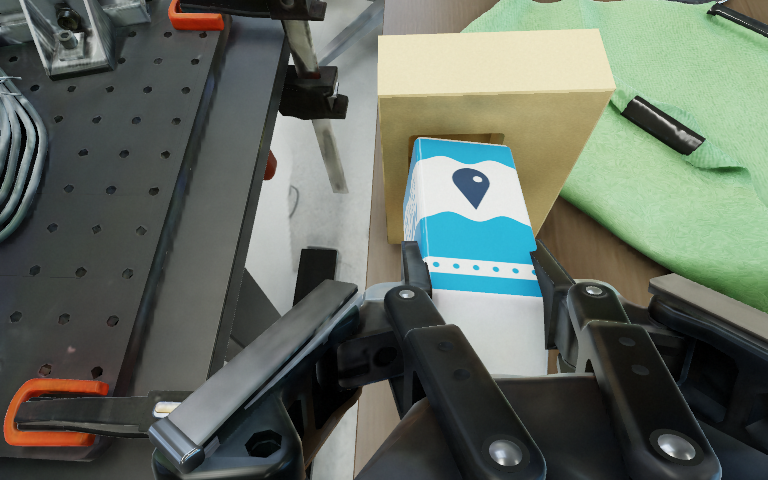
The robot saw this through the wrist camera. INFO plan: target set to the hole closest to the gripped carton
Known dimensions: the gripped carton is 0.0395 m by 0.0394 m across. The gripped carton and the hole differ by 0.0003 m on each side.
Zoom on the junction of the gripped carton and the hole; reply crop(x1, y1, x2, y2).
crop(240, 50, 670, 480)
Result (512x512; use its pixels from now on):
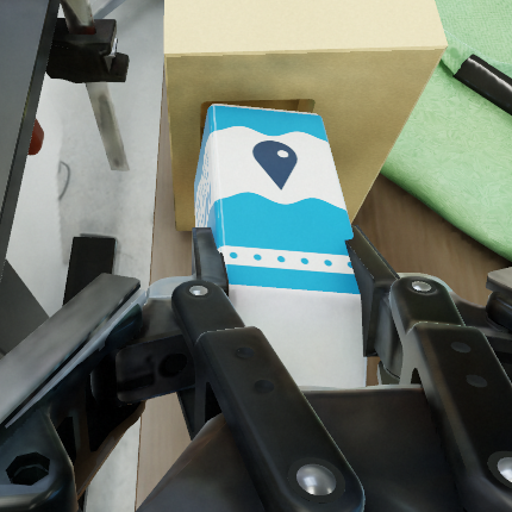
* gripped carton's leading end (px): (253, 149)
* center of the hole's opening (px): (253, 134)
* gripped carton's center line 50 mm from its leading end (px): (267, 257)
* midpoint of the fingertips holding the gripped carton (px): (272, 252)
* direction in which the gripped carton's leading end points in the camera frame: [0.01, -0.75, 0.67]
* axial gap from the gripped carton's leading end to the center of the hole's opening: 9.8 mm
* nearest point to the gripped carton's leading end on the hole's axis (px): (255, 156)
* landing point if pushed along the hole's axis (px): (251, 127)
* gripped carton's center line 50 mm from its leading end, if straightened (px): (264, 277)
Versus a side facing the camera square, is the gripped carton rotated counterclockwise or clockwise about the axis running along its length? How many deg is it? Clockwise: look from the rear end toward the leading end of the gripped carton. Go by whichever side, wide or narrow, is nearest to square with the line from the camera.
clockwise, 17.7 deg
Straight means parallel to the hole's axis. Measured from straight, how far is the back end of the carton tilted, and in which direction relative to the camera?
14.7°, toward the camera
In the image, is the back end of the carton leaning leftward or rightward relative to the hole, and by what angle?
Rightward, 1.9°
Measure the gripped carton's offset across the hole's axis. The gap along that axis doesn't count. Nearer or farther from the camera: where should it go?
farther
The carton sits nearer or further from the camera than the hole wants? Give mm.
Nearer, 4.6 mm.
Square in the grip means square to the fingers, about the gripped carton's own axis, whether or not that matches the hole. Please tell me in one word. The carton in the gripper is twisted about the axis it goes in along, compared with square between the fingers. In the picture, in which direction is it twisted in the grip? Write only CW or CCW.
CW
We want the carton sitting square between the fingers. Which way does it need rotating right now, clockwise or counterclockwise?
It needs rotating counterclockwise, by 6.5°.
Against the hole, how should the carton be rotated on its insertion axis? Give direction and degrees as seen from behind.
Anticlockwise 7.8°
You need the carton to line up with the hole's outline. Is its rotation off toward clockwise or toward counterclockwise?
It's off toward clockwise.
